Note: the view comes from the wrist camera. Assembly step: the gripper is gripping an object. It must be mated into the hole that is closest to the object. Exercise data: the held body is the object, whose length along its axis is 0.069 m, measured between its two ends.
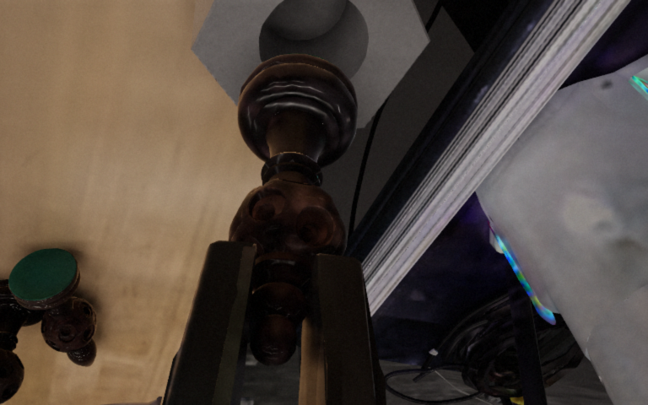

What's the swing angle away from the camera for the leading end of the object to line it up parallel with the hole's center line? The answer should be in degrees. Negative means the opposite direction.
-2
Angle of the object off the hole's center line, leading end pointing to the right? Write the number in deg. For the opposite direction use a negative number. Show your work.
Leading end at [298, 104]
50 mm back along its center line: [283, 262]
If it were straight, that would be at [328, 261]
The difference has a component of 43.9 px to the left
At about 5.76 px/mm, that's 43.9 / 5.76 = 7.6 mm
Its back end leans asin(7.6 / 50) = 9° that way, so its leading end points to the right
Answer: 9
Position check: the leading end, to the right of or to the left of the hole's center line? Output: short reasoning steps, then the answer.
Leading end at [298, 104], hole at [314, 46]
Gap along the axis ≈ 30.9 mm
Pushed straight in, it lands at [287, 45]
Its miss has a component of 25.6 px to the left
Scale that way ≈ 3.51 px/mm
Offset = 25.6 / 3.51 = 7.3 mm
Answer: Left
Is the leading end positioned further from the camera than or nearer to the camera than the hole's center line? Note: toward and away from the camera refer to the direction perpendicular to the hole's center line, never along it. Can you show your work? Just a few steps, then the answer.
Leading end at [298, 104], hole at [314, 46]
Gap along the axis ≈ 30.9 mm
Pushed straight in, it lands at [287, 45]
Its miss has a component of 6.9 px nearer to the camera
Scale that way ≈ 3.26 px/mm
Offset = 6.9 / 3.26 = 2.1 mm
Answer: Nearer
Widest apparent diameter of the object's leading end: 117 px
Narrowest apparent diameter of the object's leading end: 99 px
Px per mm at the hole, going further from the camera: 3.2
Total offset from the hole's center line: 7.6 mm
